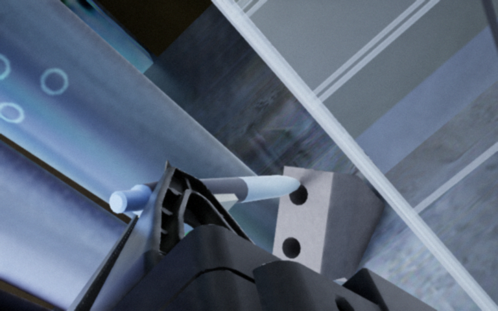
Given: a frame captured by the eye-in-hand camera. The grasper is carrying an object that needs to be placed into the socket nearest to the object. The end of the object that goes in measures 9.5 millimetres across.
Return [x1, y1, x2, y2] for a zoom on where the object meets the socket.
[240, 130, 340, 230]
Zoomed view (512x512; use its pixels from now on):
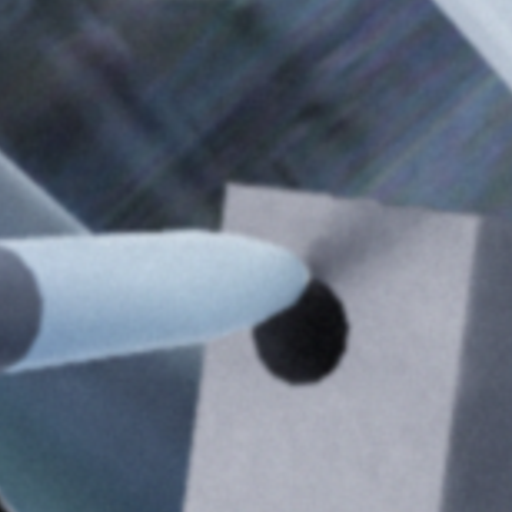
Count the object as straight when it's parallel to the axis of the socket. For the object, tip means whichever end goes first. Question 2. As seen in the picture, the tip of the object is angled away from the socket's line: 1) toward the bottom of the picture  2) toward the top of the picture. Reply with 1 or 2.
2
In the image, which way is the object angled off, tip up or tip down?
Tip up
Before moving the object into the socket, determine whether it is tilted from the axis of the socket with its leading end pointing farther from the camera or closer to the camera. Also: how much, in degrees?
10° farther
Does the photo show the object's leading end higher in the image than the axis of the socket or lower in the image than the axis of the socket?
Higher
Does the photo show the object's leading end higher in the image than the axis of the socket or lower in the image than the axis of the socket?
Higher
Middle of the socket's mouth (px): (300, 330)
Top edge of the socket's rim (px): (303, 275)
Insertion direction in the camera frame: [0.57, 0.09, 0.81]
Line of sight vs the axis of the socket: 30°
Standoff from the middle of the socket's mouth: 1.0 mm
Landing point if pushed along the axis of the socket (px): (302, 276)
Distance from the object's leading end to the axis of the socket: 5.6 mm
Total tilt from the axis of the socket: 11°
